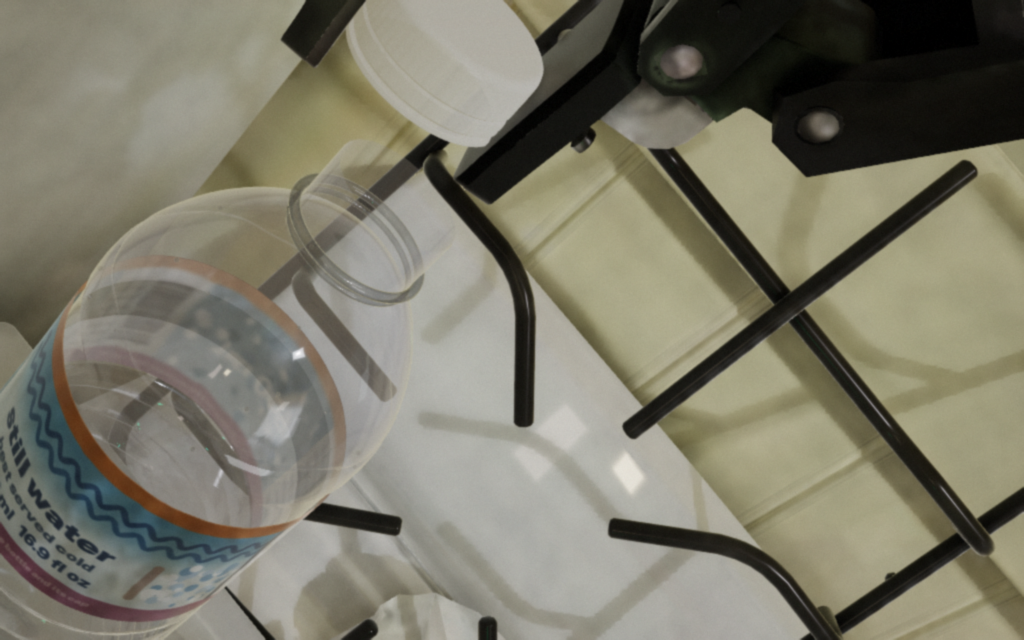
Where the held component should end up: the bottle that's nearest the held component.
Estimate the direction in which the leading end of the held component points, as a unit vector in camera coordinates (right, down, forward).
[-0.61, 0.56, 0.56]
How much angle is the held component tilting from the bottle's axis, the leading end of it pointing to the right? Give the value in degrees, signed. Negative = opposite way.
+3
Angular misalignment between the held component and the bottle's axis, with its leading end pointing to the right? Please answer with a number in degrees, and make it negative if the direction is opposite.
+3
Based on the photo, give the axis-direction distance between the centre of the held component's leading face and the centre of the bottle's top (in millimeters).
31 mm
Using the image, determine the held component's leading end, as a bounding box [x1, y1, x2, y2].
[345, 7, 501, 147]
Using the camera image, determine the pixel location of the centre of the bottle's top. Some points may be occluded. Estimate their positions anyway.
(362, 233)
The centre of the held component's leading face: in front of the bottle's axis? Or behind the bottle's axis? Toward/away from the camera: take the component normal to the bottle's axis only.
in front
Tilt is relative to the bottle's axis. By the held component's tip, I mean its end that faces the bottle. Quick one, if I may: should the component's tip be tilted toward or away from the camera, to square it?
Toward
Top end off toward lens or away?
toward
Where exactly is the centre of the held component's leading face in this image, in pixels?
(427, 76)
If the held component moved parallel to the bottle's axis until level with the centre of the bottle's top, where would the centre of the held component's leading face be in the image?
(313, 203)
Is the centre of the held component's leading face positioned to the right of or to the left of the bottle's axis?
left
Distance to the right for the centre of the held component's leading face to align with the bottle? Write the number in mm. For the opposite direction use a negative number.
+10
